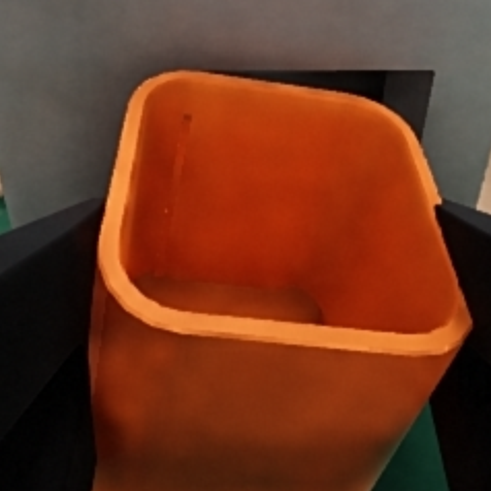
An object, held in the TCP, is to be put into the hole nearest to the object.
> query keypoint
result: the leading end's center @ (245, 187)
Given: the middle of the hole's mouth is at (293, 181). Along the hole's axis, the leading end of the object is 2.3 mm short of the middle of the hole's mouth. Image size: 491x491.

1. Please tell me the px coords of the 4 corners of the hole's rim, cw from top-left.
(162, 71), (435, 69), (397, 268), (177, 271)
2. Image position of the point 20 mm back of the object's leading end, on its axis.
(250, 330)
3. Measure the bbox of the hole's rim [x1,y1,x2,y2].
[162, 69, 435, 271]
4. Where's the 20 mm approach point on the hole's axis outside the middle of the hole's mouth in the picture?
(309, 317)
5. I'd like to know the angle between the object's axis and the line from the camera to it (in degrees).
45
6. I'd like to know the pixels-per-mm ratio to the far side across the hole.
5.4
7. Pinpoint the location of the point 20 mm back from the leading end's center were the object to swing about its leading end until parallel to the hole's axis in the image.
(249, 331)
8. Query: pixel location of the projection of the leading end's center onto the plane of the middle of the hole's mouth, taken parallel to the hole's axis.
(245, 174)
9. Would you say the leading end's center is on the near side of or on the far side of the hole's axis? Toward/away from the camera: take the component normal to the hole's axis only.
Near side
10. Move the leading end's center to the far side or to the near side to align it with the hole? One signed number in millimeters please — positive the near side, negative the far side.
-2
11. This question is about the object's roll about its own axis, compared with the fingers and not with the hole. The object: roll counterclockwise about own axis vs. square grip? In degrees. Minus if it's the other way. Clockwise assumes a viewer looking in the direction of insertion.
-11
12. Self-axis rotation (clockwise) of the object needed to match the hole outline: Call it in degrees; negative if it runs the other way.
-11
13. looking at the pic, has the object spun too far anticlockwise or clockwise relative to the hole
clockwise
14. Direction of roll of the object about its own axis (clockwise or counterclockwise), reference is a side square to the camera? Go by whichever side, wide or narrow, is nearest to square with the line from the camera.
Clockwise
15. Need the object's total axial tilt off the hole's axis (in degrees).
0
